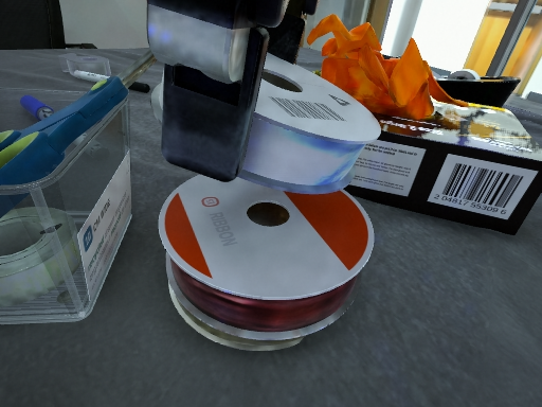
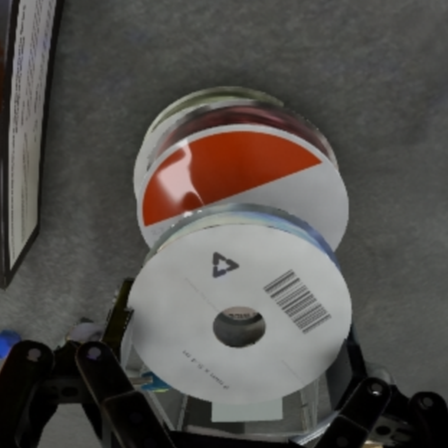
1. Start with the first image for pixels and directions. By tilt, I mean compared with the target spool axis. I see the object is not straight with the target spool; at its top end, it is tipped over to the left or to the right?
It is tipped to the right.
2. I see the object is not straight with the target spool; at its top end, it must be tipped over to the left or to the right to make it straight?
It must be tipped to the left.
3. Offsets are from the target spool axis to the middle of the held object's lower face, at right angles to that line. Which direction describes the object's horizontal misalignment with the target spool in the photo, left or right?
Left
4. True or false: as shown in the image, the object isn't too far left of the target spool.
False
